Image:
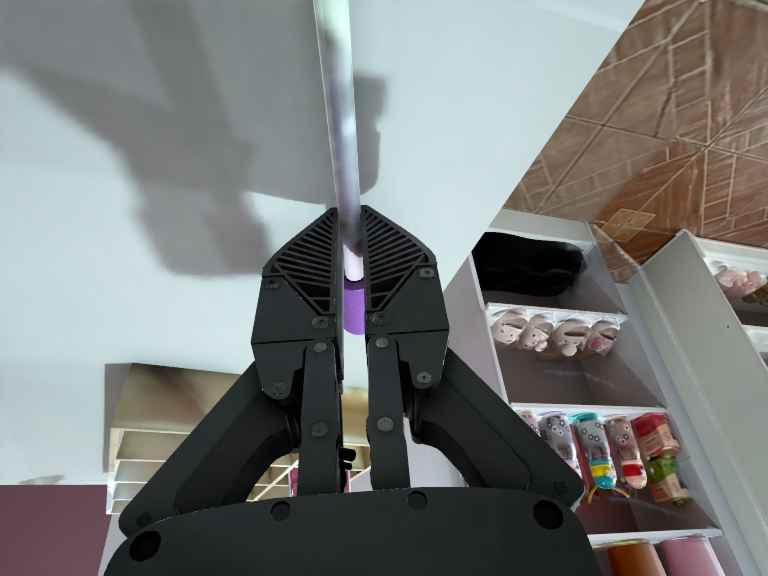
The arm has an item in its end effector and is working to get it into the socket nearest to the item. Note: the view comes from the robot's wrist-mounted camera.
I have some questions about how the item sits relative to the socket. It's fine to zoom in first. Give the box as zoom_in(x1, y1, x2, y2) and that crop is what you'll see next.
zoom_in(310, 230, 410, 330)
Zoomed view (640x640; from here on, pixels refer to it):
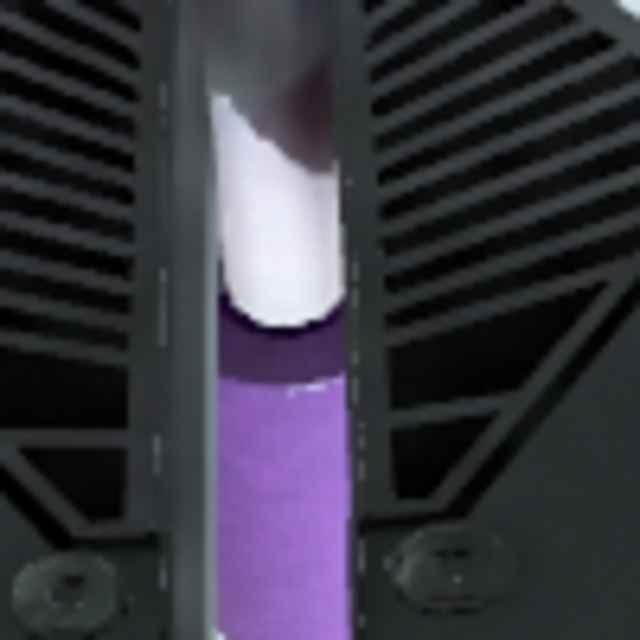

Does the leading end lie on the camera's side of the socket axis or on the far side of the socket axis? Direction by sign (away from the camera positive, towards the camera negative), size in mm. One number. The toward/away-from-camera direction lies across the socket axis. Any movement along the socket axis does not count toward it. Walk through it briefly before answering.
Leading end at [288, 292], socket at [286, 271]
Gap along the axis ≈ 0.8 mm
Pushed straight in, it lands at [289, 299]
Its miss has a component of 28.2 px towards the camera
Scale that way ≈ 10.89 px/mm
Offset = 28.2 / 10.89 = 2.6 mm
So: -2.6
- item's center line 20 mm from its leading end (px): [273, 118]
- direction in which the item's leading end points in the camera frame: [0.00, 0.57, 0.82]
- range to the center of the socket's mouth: 22.2 cm
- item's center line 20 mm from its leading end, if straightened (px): [269, 117]
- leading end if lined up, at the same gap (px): [285, 264]
